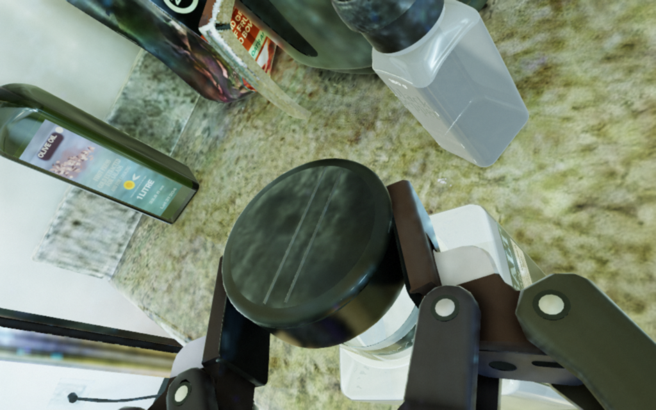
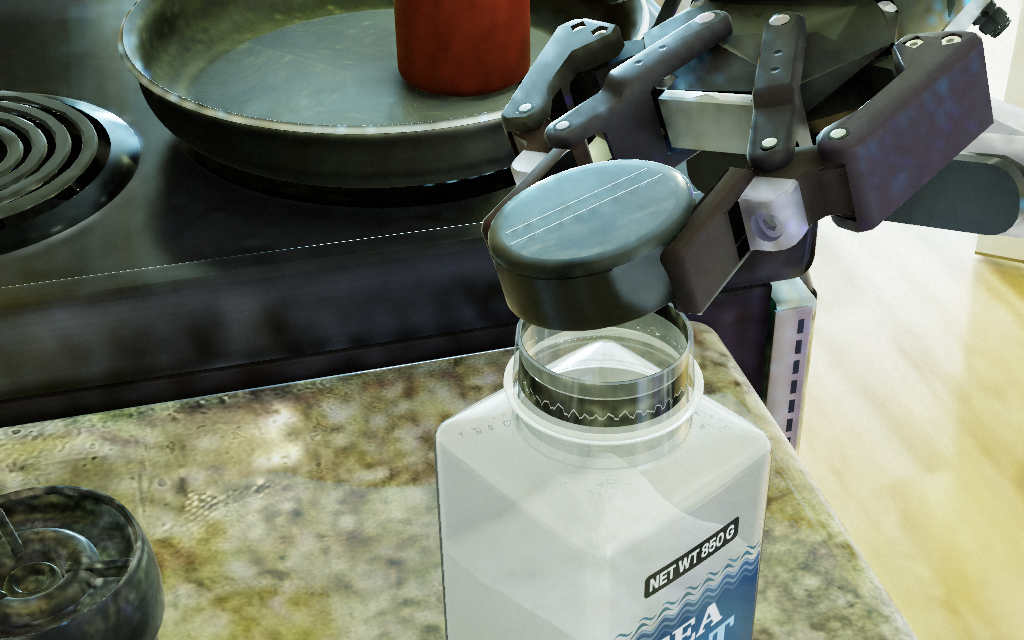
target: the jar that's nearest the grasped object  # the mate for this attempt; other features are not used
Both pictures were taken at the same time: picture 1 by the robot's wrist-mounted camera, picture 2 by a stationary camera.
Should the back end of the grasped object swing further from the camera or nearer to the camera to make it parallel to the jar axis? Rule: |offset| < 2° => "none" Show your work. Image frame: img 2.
Leading end at (605, 272)
10 mm back along its center line: (596, 240)
If it were straight, that would be at (605, 239)
The difference has a component of 0.1 px further from the camera
At about 1.95 px/mm, that's 0.1 / 1.95 = 0.1 mm
Its back end leans asin(0.1 / 10) = 1° that way, so its leading end points nearer to the camera
Answer: none
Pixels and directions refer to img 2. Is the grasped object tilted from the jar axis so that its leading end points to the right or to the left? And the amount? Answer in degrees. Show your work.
Leading end at (605, 272)
10 mm back along its center line: (596, 240)
If it were straight, that would be at (605, 239)
The difference has a component of 9.3 px to the left
At about 3.82 px/mm, that's 9.3 / 3.82 = 2.4 mm
Its back end leans asin(2.4 / 10) = 14° that way, so its leading end points to the right
Answer: 14° right
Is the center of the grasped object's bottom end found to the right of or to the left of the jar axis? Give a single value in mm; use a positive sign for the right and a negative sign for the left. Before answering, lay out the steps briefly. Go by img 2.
Leading end at (605, 272), jar at (604, 332)
Gap along the axis ≈ 19.2 mm
Pushed straight on, it lands at (603, 332)
Its miss has a component of 0.6 px to the left
Scale that way ≈ 3.66 px/mm
Offset = 0.6 / 3.66 = 0.2 mm
Answer: -0.2
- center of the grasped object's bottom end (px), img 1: (328, 262)
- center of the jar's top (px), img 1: (361, 278)
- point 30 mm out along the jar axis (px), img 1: (306, 252)
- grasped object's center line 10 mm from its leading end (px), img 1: (314, 246)
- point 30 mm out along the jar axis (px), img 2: (606, 237)
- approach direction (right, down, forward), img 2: [0.02, 0.83, 0.56]
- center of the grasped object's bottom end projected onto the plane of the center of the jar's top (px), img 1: (362, 278)
